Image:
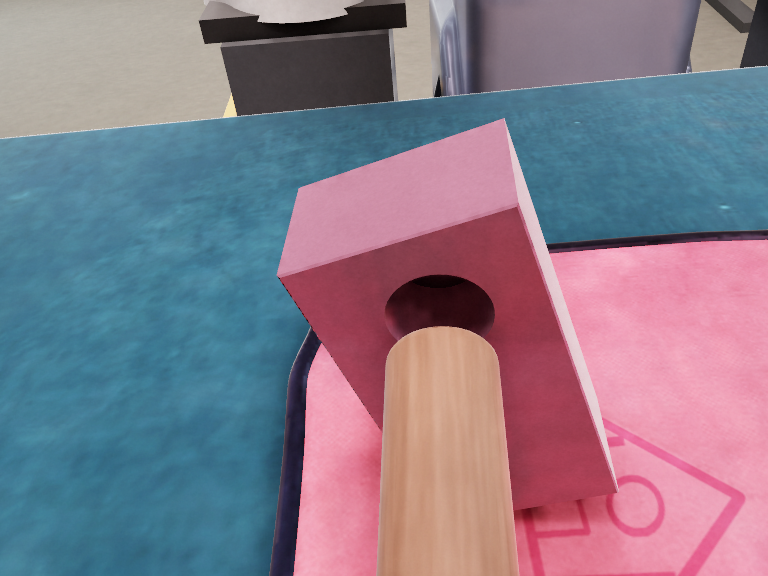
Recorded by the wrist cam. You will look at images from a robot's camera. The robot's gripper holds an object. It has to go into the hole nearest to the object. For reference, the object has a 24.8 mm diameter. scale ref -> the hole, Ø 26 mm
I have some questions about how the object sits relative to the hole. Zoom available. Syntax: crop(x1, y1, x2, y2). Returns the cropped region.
crop(190, 120, 610, 540)
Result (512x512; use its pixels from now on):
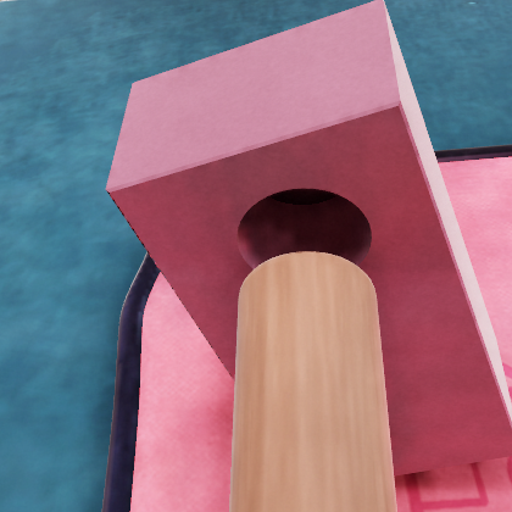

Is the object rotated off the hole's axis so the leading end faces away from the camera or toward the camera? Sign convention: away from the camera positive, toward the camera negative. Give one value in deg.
-5

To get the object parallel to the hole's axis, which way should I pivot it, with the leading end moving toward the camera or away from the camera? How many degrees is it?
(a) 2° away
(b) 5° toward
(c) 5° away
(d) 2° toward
c

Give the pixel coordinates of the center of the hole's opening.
[303, 239]

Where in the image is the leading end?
[306, 288]

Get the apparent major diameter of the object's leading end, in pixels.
131 px

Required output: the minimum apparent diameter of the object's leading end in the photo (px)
81 px

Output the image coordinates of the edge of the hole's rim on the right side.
[371, 238]

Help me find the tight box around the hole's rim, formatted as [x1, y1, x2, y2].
[236, 188, 371, 285]

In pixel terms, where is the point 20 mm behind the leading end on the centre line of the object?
[309, 383]

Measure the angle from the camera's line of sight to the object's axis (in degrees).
52°

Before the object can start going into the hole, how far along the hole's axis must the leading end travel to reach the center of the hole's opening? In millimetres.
12.4 mm

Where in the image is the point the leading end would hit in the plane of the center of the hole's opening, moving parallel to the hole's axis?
[305, 241]

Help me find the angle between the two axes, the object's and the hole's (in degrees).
5°
